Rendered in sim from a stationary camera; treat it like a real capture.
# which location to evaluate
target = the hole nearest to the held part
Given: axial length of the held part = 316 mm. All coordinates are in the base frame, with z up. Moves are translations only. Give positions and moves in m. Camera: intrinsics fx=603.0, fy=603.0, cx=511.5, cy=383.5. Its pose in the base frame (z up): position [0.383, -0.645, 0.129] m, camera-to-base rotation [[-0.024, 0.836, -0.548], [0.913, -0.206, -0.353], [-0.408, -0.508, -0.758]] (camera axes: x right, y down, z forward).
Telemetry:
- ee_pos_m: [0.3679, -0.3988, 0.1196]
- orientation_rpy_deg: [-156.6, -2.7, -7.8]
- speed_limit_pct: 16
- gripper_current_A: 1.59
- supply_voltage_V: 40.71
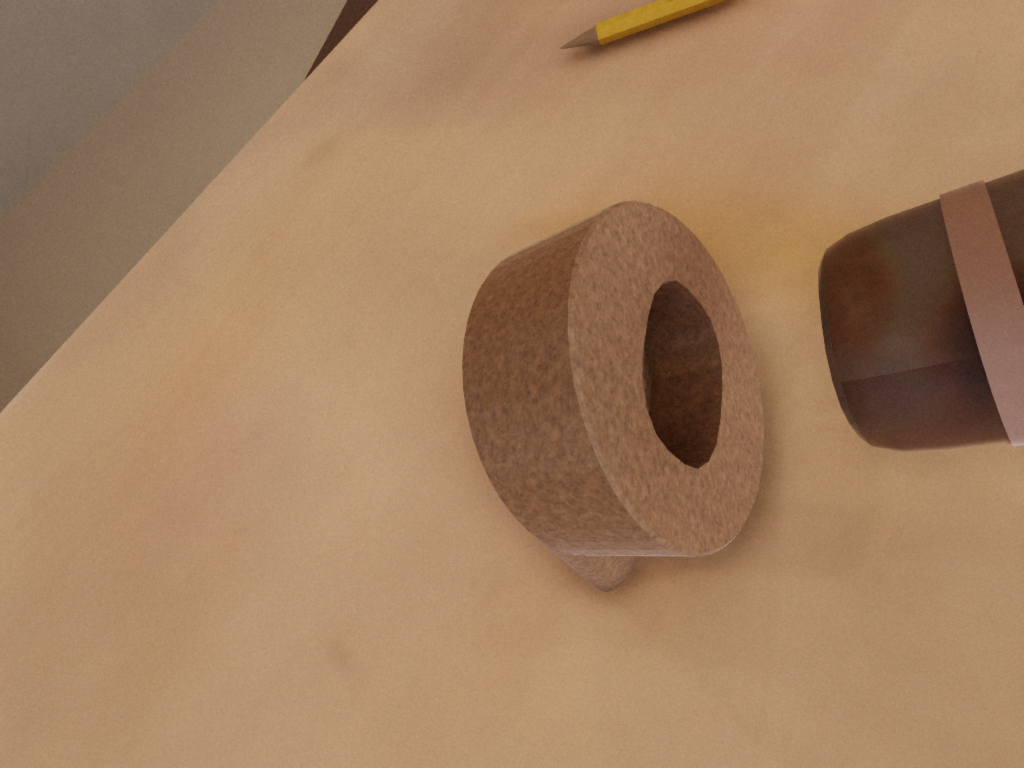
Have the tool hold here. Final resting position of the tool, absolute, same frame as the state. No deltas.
[0.3679, -0.3988, 0.1196]
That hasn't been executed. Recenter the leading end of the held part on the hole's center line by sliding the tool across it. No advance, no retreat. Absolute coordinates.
[0.3645, -0.3972, 0.1172]
